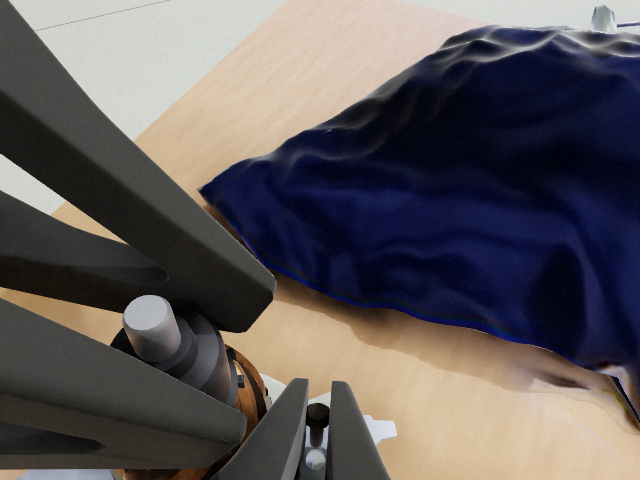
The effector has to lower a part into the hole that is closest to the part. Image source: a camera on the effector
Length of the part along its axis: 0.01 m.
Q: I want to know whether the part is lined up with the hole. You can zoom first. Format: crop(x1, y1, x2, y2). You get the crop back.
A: crop(280, 380, 380, 480)
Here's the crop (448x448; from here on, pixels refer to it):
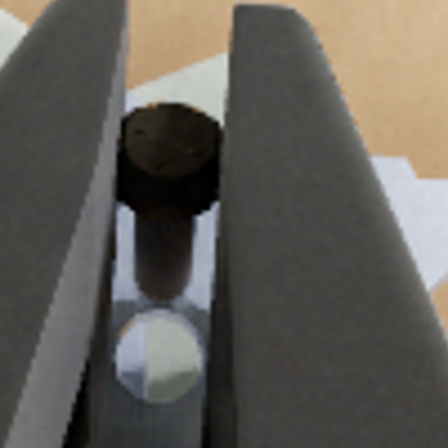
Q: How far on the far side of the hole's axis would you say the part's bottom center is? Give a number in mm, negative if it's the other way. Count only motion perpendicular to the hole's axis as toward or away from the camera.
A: +2
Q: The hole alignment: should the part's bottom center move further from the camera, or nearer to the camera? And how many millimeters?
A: Nearer, 2 mm
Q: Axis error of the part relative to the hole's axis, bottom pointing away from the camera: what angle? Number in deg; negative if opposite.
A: -15.8
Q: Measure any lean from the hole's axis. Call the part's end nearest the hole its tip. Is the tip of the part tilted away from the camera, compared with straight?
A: No
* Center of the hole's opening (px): (158, 355)
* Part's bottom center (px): (162, 279)
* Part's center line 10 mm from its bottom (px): (169, 137)
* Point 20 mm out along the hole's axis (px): (172, 192)
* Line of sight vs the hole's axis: 17.5°
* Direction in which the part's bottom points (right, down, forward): [-0.04, 0.83, 0.56]
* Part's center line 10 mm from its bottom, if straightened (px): (168, 197)
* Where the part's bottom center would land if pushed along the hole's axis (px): (159, 314)
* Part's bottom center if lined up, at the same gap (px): (161, 322)
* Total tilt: 15.8°
